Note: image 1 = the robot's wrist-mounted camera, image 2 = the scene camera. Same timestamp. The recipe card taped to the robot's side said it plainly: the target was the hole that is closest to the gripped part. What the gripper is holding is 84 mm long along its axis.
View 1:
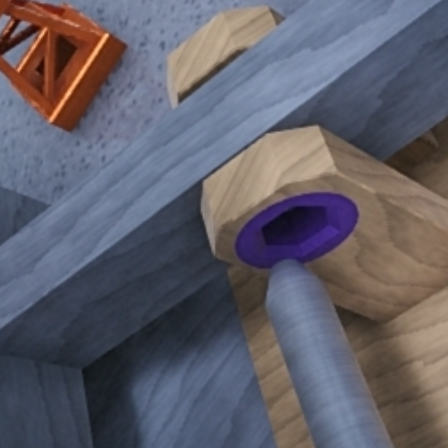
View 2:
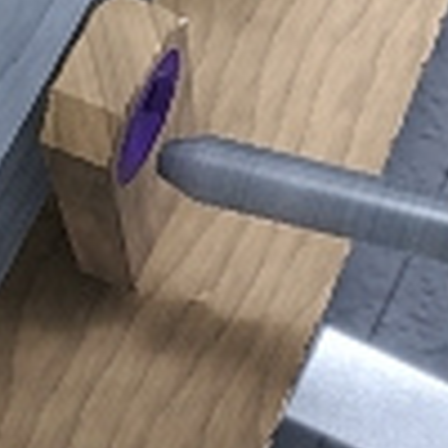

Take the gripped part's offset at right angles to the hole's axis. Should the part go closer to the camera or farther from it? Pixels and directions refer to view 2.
Farther
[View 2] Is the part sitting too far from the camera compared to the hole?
No
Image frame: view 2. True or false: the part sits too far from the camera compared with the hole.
False
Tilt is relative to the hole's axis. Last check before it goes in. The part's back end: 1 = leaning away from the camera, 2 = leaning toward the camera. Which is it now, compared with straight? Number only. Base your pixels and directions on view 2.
2
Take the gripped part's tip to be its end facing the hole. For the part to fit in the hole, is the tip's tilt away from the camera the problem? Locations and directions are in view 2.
Yes
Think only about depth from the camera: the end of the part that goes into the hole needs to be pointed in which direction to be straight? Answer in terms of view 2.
Toward the camera
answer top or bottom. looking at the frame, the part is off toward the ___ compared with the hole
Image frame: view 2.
bottom
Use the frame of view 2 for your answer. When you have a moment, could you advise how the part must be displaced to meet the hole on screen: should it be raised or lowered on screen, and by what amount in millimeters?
Raised, 3.8 mm
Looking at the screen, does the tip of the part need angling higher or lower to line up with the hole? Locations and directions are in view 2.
Higher
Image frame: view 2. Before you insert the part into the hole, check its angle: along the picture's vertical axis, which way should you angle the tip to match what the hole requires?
Up
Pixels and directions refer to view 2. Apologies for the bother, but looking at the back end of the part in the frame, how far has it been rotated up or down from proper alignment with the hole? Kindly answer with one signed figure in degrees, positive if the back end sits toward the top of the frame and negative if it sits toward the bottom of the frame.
+8°
